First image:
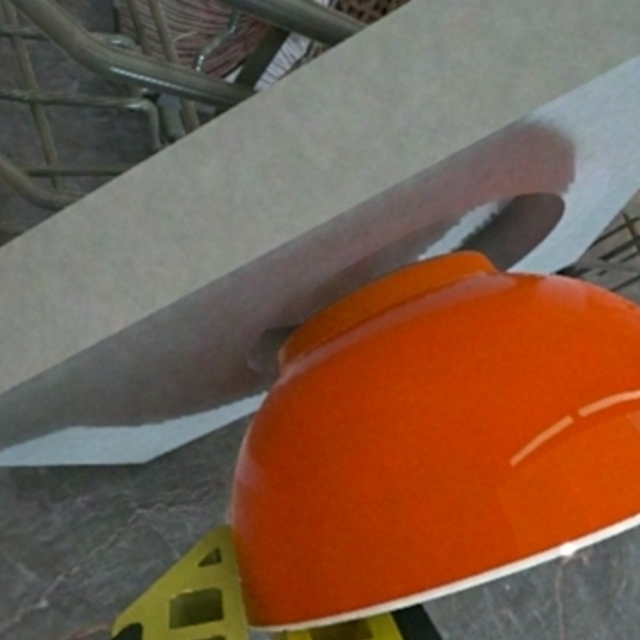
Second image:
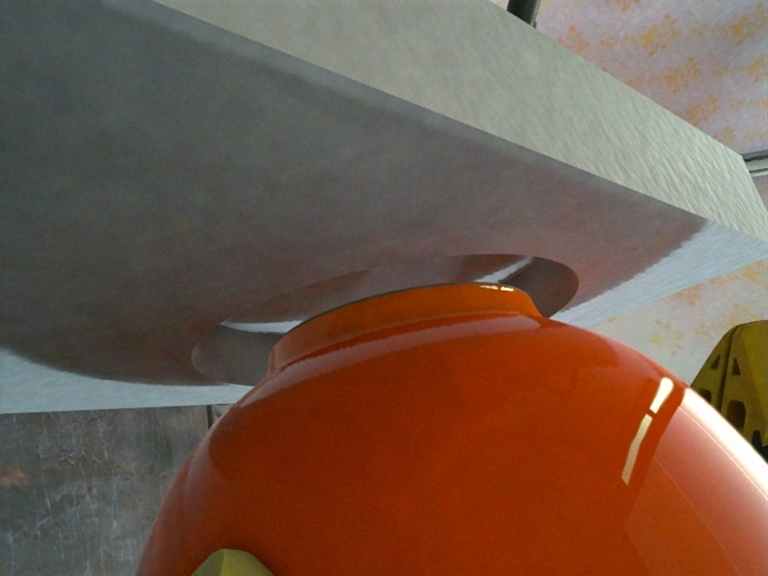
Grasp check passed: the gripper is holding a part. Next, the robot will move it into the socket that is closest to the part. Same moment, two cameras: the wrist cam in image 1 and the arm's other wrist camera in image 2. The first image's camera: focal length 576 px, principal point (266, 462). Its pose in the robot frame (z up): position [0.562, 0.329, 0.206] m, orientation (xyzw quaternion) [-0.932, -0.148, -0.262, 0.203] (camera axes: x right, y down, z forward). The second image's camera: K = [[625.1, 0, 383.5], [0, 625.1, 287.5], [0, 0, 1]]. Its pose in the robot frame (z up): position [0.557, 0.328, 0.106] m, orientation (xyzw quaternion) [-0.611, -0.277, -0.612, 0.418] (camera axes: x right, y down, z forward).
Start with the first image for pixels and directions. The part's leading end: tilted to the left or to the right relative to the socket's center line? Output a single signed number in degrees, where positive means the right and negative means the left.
1

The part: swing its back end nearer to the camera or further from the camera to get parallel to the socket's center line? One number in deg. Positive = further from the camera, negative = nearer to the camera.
1

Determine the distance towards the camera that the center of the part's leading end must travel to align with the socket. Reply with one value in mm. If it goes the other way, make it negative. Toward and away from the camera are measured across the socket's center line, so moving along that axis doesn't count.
-10

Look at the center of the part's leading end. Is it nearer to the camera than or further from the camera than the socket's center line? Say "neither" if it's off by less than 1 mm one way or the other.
nearer
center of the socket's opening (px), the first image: (397, 300)
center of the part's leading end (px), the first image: (377, 312)
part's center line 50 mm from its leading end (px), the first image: (459, 500)
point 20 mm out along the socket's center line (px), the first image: (428, 369)
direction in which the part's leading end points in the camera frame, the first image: [-0.37, -0.92, 0.09]
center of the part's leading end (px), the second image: (401, 332)
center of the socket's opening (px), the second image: (389, 335)
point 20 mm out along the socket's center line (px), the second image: (407, 424)
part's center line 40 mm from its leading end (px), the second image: (445, 538)
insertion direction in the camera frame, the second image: [-0.20, -0.92, 0.33]
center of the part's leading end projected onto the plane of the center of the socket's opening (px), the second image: (398, 318)
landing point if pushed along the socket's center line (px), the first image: (372, 301)
